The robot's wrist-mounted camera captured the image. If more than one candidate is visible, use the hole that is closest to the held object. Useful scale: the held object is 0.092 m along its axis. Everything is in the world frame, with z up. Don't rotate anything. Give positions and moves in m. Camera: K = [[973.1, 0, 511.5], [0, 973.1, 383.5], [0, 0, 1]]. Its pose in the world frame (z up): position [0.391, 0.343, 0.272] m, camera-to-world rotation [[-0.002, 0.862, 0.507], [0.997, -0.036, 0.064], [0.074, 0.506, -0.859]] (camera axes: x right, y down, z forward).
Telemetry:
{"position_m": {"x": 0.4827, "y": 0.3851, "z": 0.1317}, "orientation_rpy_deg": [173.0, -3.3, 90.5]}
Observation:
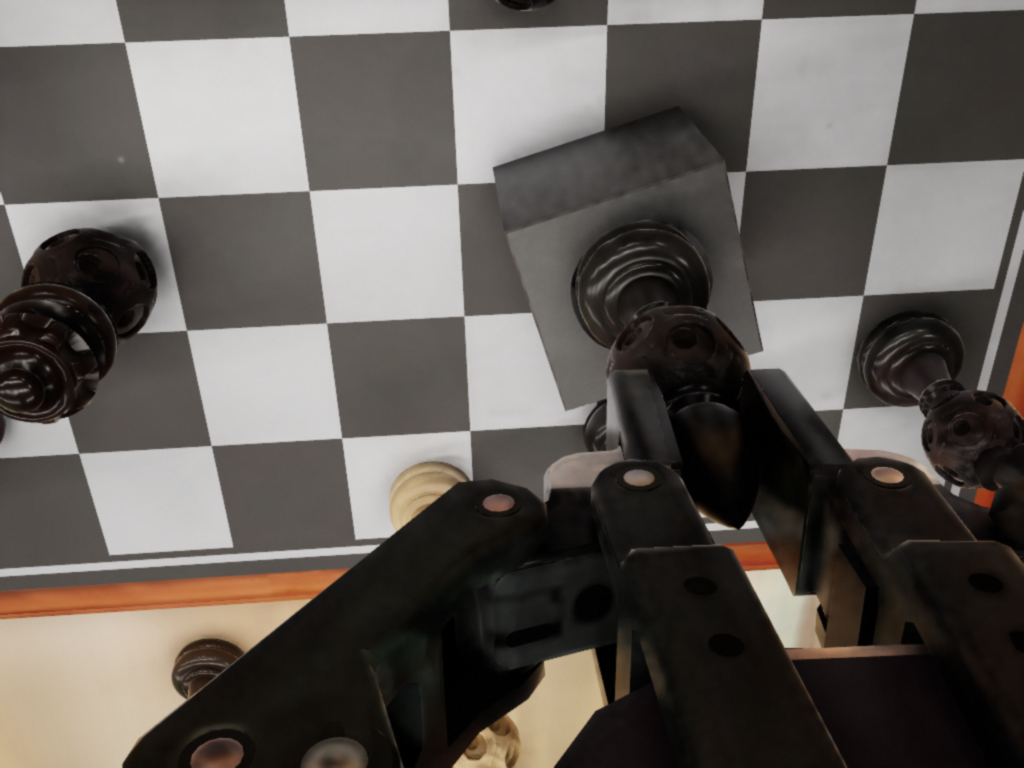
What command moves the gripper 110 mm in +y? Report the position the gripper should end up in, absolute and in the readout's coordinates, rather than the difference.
{"x": 0.4827, "y": 0.4951, "z": 0.1317}

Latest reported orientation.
[173.0, -3.3, 90.5]

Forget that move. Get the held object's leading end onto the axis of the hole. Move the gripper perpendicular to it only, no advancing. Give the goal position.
{"x": 0.4875, "y": 0.3876, "z": 0.1317}
